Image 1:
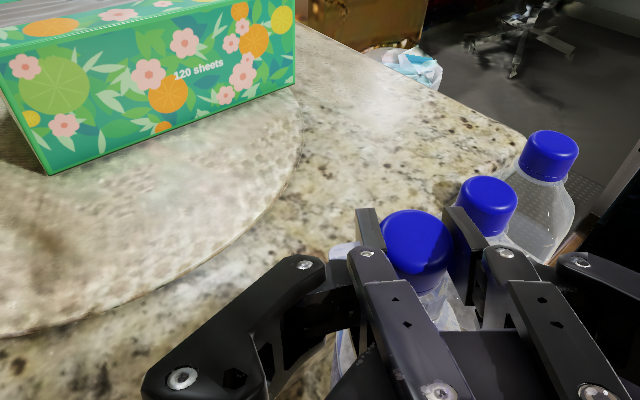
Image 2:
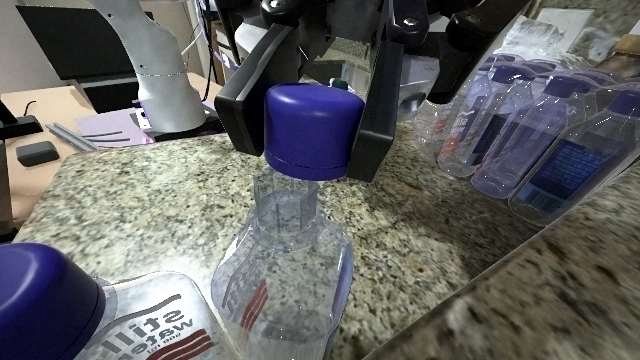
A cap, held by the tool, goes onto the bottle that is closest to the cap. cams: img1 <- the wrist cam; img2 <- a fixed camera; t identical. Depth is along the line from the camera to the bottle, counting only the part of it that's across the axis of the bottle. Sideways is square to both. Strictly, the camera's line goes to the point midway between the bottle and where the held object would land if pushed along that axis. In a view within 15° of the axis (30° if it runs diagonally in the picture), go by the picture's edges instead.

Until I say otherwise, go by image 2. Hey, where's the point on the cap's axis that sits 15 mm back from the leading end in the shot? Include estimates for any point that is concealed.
(315, 111)

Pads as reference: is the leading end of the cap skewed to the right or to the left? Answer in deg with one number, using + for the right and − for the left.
1

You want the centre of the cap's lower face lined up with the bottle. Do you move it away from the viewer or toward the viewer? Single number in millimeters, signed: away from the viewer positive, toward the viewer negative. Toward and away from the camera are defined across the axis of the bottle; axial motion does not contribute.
1.7

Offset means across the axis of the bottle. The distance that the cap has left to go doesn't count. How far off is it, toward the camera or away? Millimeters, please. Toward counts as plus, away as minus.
+1.7 mm

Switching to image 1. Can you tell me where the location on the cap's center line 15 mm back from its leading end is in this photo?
(413, 244)

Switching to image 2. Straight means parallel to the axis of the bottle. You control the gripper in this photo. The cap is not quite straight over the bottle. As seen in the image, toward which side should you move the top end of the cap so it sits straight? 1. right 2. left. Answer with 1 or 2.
2

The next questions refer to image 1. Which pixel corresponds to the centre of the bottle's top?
(421, 280)

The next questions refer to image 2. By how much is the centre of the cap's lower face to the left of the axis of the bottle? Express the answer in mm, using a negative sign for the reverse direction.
-8.5

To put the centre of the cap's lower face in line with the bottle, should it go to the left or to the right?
left

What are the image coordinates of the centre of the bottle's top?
(285, 181)

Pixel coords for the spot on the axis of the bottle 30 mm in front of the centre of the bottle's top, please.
(281, 97)

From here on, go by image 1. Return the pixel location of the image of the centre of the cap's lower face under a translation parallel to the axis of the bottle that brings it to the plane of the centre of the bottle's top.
(401, 281)

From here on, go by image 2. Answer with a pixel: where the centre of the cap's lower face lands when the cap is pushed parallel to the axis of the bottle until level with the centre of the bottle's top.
(308, 184)

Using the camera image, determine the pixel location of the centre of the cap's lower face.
(310, 157)

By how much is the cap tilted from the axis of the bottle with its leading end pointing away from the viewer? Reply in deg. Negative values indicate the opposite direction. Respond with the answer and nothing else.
-6

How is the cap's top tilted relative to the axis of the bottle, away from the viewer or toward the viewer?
away

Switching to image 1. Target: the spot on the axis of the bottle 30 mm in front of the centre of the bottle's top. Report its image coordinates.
(437, 233)

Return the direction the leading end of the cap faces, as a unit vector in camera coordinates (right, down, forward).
[0.00, 0.64, 0.77]

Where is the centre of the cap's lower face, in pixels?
(406, 264)

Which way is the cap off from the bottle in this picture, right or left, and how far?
Left, 7.5 mm

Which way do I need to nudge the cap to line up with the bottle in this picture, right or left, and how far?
Right, 7.5 mm
